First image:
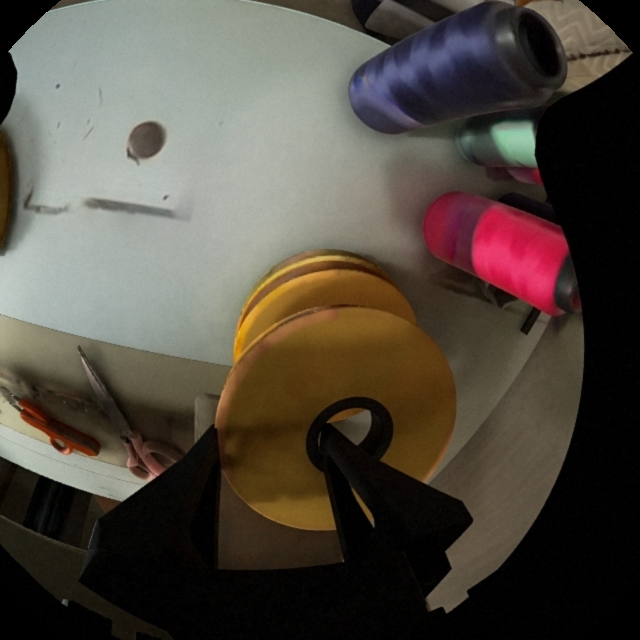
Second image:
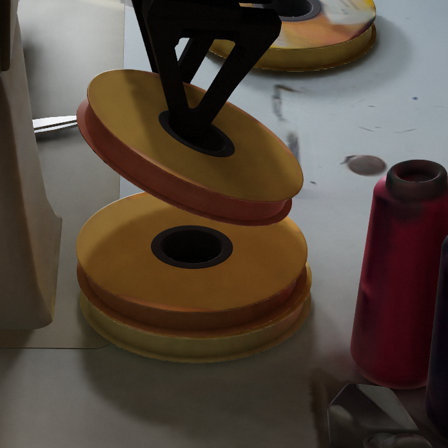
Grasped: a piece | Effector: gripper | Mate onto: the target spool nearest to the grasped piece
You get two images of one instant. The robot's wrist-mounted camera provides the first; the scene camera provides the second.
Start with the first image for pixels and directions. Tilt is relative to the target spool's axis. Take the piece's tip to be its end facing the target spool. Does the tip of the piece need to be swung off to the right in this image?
Yes.
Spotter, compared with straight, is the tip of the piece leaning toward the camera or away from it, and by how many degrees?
Away from the camera, 22°
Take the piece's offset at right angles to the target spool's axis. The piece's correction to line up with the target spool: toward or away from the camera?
Toward
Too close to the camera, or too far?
Too far.
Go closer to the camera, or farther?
Closer.
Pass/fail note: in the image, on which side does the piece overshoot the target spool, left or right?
Left
